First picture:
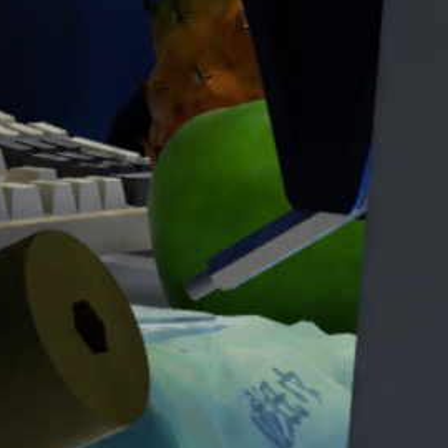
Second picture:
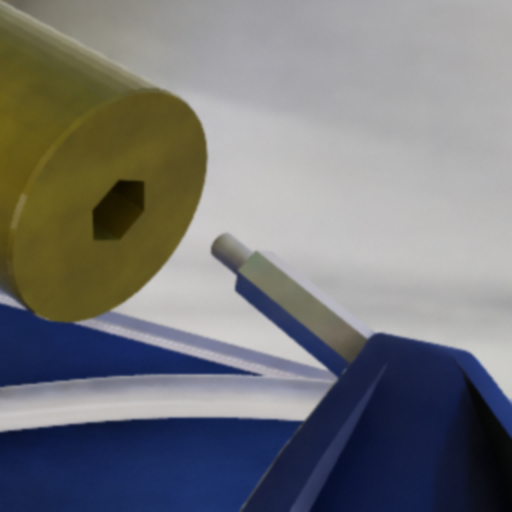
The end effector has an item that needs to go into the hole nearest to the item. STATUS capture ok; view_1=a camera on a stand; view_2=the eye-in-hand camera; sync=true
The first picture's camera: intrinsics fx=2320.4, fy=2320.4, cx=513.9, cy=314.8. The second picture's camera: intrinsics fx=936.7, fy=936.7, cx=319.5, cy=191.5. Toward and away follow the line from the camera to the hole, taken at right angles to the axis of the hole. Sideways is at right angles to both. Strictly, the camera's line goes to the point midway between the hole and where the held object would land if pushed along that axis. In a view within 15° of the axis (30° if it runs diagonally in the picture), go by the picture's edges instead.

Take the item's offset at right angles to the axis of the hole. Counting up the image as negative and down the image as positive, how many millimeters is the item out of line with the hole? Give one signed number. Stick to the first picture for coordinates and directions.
+1.3 mm
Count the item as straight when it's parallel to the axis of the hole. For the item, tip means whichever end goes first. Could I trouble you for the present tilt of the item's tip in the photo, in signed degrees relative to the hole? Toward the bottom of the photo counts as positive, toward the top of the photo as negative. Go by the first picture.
+5°
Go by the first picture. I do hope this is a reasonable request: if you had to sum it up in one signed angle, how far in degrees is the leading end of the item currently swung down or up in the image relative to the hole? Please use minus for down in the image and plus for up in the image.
-5°
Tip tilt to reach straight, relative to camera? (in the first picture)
4° toward the camera.
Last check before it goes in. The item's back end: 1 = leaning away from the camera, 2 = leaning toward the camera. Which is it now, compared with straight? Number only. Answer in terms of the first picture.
2
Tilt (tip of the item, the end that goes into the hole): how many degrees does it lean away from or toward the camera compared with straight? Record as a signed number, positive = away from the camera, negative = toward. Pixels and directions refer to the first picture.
4°
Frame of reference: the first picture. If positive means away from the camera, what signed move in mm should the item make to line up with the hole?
-2.9 mm
